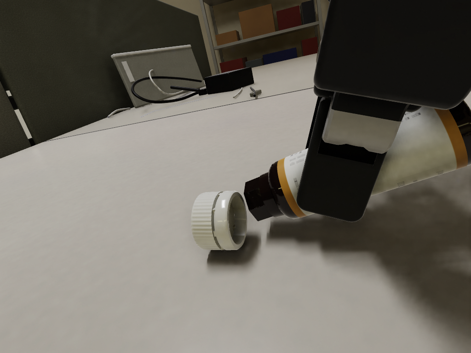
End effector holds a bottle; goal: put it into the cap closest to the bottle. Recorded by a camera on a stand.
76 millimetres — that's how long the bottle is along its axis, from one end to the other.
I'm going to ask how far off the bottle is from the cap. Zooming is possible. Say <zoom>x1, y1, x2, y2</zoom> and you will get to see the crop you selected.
<zoom>160, 73, 440, 353</zoom>
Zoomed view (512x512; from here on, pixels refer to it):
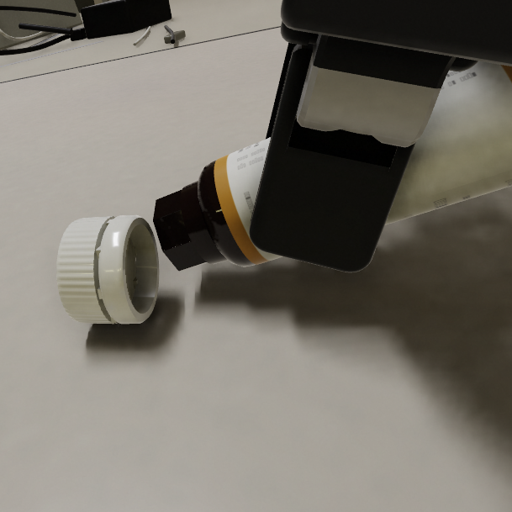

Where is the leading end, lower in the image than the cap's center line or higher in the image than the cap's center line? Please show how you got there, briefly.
Leading end at (173, 234), cap at (142, 268)
Gap along the axis ≈ 3.6 mm
Pushed straight in, it lands at (158, 235)
Its miss has a component of 32.6 px toward the top of the picture
Scale that way ≈ 4.57 px/mm
Offset = 32.6 / 4.57 = 7.1 mm
=> Higher

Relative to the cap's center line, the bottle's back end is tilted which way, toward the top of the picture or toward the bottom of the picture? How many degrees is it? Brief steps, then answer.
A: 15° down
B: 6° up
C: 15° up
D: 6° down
Leading end at (173, 234)
50 mm back along its center line: (401, 152)
If it were straight, that would be at (417, 222)
The difference has a component of 68.7 px toward the top of the picture
At about 5.19 px/mm, that's 68.7 / 5.19 = 13.2 mm
Its back end leans asin(13.2 / 50) = 15° that way, so its leading end points toward the bottom of the picture
=> C

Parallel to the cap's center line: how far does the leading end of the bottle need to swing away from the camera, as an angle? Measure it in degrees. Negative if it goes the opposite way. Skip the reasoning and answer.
-7

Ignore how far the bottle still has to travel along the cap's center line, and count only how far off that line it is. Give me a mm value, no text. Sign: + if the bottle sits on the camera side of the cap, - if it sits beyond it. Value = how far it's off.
-11.0

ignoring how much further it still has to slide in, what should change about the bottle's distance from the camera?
make it closer
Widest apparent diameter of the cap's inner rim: 89 px
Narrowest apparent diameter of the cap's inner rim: 32 px
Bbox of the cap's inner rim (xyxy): [125, 224, 157, 313]
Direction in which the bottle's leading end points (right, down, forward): [-0.84, 0.35, 0.42]
